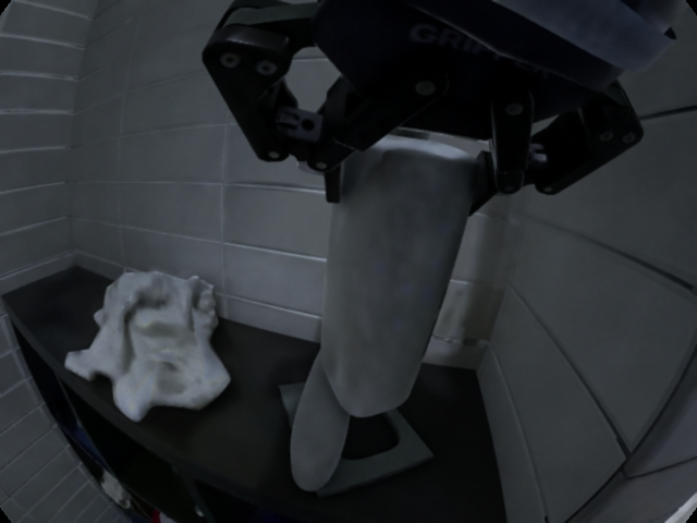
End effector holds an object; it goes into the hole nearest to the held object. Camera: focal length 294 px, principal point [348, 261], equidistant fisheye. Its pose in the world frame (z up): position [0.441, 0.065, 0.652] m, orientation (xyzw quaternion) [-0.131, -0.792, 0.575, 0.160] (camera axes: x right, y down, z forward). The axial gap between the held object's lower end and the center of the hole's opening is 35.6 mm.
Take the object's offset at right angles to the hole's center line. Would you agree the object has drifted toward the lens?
No
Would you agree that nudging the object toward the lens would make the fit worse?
No
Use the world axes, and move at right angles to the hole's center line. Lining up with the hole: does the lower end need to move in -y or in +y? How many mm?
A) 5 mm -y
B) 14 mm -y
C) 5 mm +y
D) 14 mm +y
D
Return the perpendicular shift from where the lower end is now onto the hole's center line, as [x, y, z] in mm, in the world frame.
[9.0, 13.8, 0.0]
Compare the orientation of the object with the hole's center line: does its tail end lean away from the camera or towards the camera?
towards
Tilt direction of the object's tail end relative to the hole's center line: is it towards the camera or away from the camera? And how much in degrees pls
towards, 11°
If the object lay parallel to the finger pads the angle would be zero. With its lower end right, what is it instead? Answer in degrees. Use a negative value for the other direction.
-1
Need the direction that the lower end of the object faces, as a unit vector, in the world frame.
[-0.08, -0.17, -0.98]
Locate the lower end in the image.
[362, 377]
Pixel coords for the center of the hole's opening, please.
[354, 419]
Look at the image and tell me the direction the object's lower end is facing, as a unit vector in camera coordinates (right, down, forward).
[-0.09, 0.88, 0.46]
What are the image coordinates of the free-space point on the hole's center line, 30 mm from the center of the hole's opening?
[358, 395]
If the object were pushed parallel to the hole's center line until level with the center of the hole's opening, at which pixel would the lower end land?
[357, 406]
